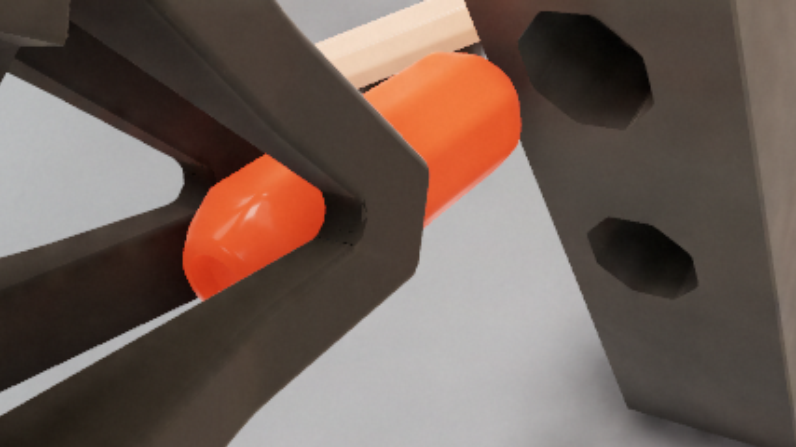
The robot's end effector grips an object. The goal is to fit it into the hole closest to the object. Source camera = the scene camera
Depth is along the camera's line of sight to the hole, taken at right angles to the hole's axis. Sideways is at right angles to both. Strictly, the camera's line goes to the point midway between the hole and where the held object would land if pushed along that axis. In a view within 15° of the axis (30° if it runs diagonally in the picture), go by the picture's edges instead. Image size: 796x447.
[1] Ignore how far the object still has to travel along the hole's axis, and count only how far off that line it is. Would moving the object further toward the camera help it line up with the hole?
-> Yes
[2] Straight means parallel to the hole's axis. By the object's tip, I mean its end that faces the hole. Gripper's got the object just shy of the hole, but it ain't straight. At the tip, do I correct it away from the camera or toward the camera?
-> Toward
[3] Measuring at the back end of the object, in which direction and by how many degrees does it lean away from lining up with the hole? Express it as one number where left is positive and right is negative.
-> +12°
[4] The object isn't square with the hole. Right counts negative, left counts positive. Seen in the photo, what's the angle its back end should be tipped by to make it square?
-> -12°
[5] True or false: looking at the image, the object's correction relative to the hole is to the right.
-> True
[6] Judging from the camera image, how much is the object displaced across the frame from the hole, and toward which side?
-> 9.7 mm toward the left
